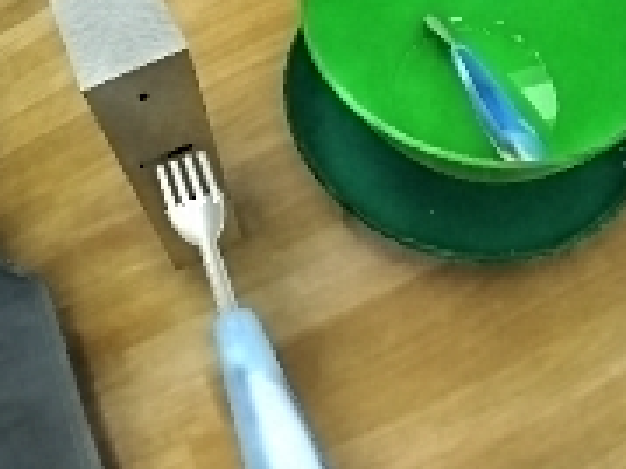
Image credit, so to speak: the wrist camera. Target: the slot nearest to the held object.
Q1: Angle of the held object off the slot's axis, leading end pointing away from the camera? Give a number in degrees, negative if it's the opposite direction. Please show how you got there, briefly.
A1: If it were straight, the held object would be seen about 55° from end-on
It's seen about 60° from end-on
Its rear end leans 60 - 55 = 5° away from the camera, so its leading end points towards the camera
=> -5
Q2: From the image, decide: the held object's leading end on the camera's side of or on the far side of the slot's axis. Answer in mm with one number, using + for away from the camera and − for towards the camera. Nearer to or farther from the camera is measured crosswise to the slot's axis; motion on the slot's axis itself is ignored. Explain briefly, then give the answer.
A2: Leading end at [179, 158], slot at [166, 155]
Gap along the axis ≈ 8.5 mm
Pushed straight in, it lands at [171, 139]
Its miss has a component of 12.9 px towards the camera
Scale that way ≈ 1.72 px/mm
Offset = 12.9 / 1.72 = 7.5 mm
=> -7.5
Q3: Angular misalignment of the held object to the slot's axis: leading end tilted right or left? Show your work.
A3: Leading end at [179, 158]
50 mm back along its center line: [224, 295]
If it were straight, that would be at [234, 286]
The difference has a component of 11.7 px left
At about 3.34 px/mm, that's 11.7 / 3.34 = 3.5 mm
Its rear end leans asin(3.5 / 50) = 4° that way, so its leading end points right
=> right
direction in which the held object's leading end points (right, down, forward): [-0.26, -0.90, 0.34]
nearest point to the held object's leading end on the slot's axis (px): [174, 174]
